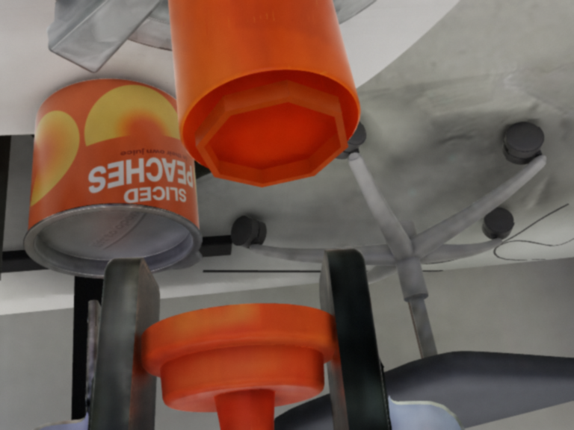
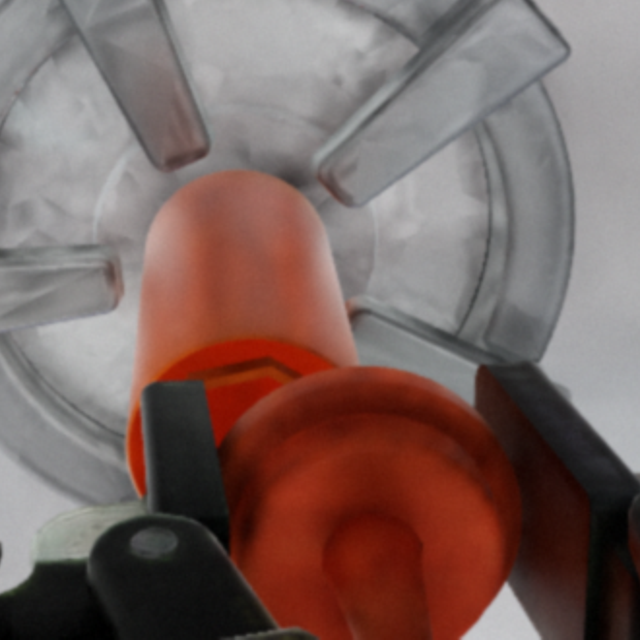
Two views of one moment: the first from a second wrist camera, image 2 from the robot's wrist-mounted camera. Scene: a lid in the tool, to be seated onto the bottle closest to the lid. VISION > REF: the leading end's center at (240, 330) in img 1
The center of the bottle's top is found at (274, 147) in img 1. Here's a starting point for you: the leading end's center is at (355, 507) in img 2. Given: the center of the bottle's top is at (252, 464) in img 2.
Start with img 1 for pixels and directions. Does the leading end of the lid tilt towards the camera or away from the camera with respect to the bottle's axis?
towards
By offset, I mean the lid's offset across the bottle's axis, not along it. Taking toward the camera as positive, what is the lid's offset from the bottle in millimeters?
-10.8 mm
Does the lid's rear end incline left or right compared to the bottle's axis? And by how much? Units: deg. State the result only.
left, 3 degrees
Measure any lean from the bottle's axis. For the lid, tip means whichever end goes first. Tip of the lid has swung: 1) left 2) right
2
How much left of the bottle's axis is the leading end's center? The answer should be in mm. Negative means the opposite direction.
10.5
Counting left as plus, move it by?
-10.5 mm
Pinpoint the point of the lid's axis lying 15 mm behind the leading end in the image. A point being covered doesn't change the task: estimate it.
(244, 417)
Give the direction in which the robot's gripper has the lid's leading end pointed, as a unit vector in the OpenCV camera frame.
[-0.08, -0.90, 0.42]
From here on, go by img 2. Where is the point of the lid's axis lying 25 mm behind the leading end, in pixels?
(401, 626)
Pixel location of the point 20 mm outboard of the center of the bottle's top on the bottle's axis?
(260, 540)
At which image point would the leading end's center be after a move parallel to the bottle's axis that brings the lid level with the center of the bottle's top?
(326, 389)
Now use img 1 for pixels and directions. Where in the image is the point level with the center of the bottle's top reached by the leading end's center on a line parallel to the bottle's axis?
(225, 182)
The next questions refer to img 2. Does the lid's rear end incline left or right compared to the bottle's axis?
right
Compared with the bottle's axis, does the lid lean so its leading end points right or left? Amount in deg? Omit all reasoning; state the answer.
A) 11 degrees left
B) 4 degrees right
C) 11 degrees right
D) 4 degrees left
D
